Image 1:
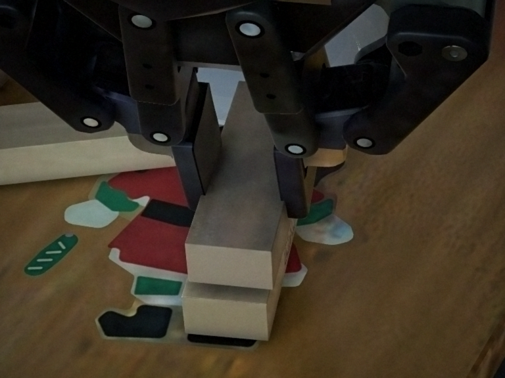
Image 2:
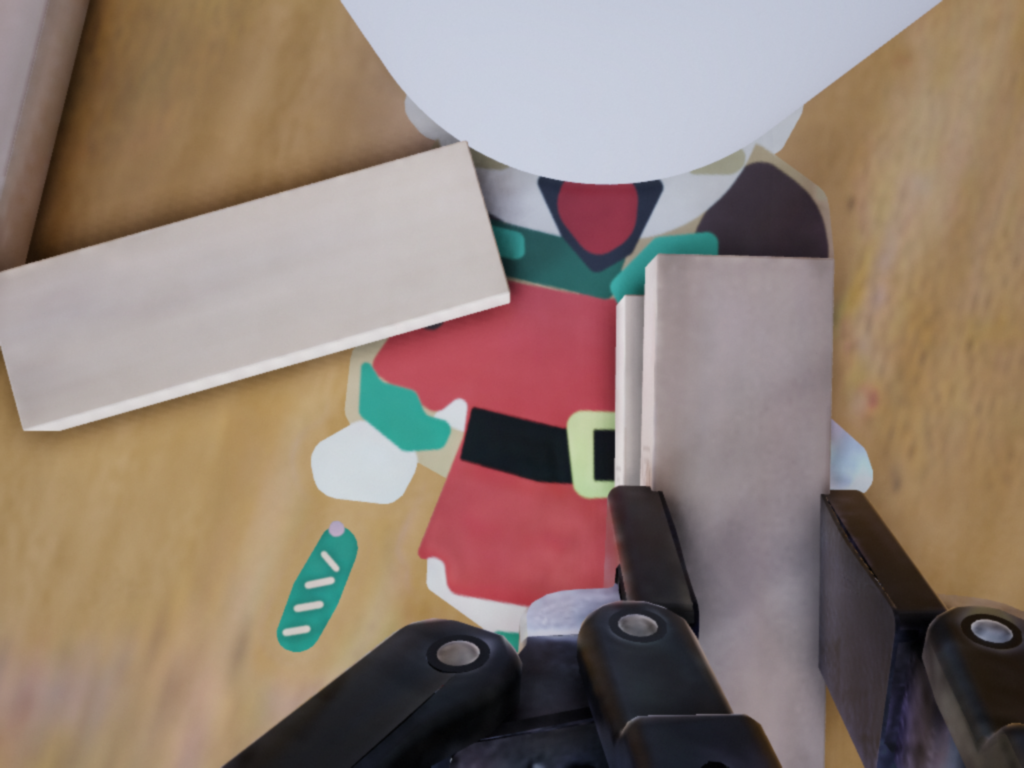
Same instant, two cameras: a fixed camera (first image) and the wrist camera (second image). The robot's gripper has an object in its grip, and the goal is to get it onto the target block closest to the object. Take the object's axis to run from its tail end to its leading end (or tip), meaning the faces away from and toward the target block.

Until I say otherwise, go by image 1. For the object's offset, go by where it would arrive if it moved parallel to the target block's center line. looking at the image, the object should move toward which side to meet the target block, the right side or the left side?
the left side
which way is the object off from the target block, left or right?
right
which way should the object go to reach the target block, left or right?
left
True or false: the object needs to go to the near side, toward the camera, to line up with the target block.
True
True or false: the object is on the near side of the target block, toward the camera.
False
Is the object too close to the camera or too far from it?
Too far
